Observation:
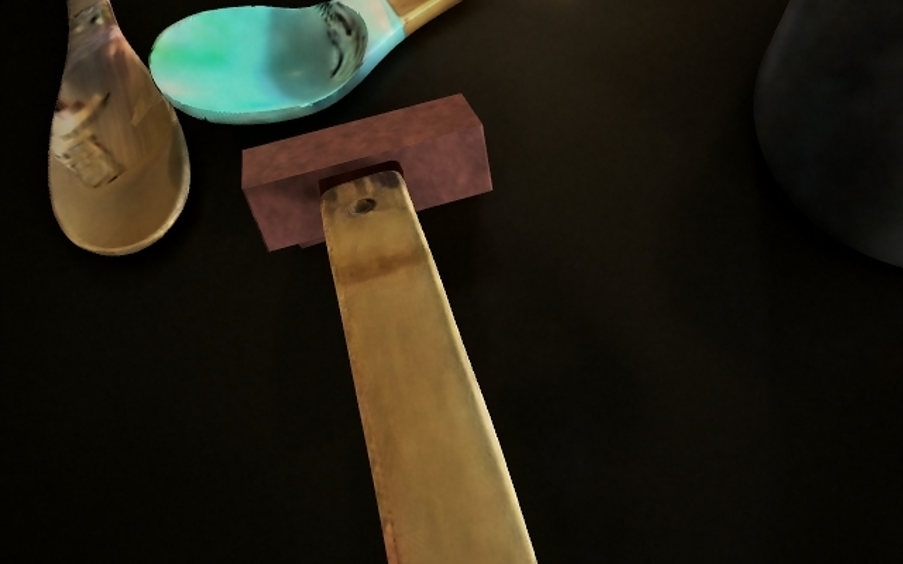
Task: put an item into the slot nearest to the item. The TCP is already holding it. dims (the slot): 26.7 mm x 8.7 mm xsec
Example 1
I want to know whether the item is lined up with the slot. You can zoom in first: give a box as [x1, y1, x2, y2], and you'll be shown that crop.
[160, 90, 500, 430]
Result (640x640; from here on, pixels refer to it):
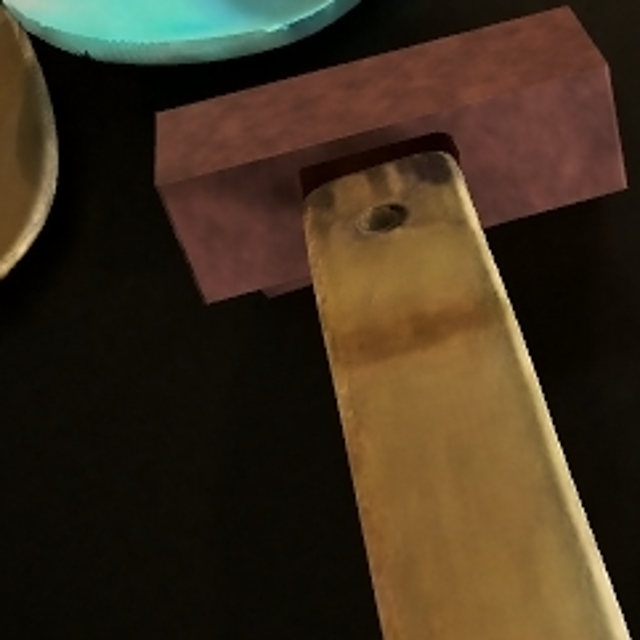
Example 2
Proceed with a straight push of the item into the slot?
Not yet. Roll the item 2.6° clockwise, as seen from its tail end. Then push it straight in.
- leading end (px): [380, 178]
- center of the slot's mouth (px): [377, 172]
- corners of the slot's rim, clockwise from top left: [288, 171], [453, 127], [464, 174], [303, 218]
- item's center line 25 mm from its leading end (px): [402, 263]
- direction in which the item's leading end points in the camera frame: [-0.22, -0.59, 0.78]
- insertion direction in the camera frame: [-0.23, -0.56, 0.79]
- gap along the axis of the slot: 2.9 mm
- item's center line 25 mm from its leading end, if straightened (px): [402, 258]
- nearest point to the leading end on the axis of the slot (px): [380, 181]
